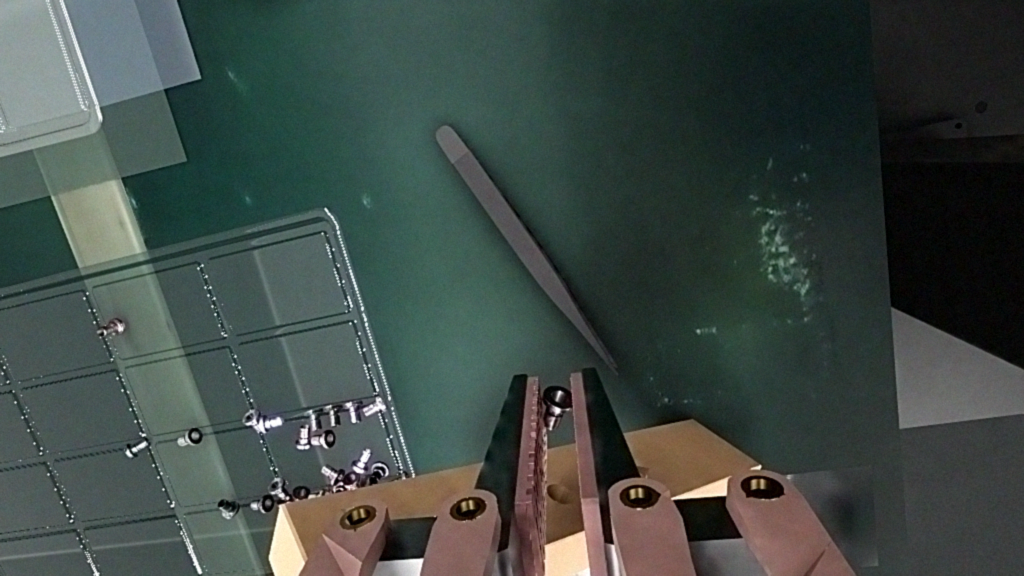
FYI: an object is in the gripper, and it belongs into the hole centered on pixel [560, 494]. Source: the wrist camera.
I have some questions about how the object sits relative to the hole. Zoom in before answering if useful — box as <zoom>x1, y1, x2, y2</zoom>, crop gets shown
<zoom>350, 336, 590, 576</zoom>
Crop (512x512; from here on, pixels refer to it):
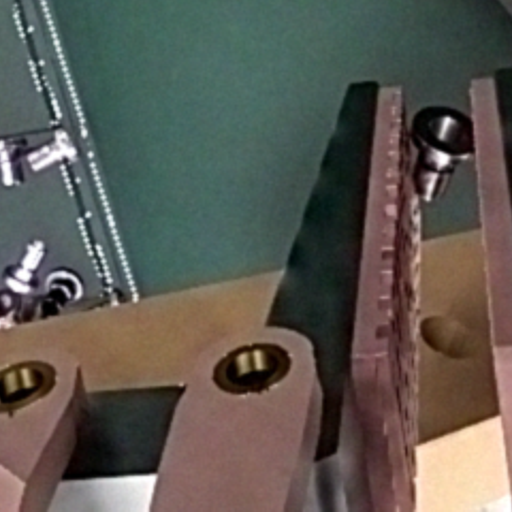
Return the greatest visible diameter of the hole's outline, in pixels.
64 px
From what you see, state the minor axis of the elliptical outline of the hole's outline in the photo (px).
36 px
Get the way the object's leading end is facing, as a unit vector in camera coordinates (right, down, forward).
[-0.22, 0.84, 0.50]
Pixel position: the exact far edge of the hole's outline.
(454, 320)
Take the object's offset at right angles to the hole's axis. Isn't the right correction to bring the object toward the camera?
No
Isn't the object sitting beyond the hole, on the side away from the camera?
No
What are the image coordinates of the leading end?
(426, 186)
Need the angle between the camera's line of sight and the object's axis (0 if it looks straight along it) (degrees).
47.8°
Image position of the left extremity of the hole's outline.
(419, 324)
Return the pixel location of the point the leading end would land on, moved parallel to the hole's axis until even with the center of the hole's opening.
(363, 363)
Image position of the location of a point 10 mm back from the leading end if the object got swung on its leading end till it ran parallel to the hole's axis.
(450, 121)
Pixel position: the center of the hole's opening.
(448, 337)
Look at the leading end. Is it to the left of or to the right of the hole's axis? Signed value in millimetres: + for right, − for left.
-10.0
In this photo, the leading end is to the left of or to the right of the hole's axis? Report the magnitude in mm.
Left, 10.0 mm
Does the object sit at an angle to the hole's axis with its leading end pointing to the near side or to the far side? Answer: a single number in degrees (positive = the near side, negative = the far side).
-14.9
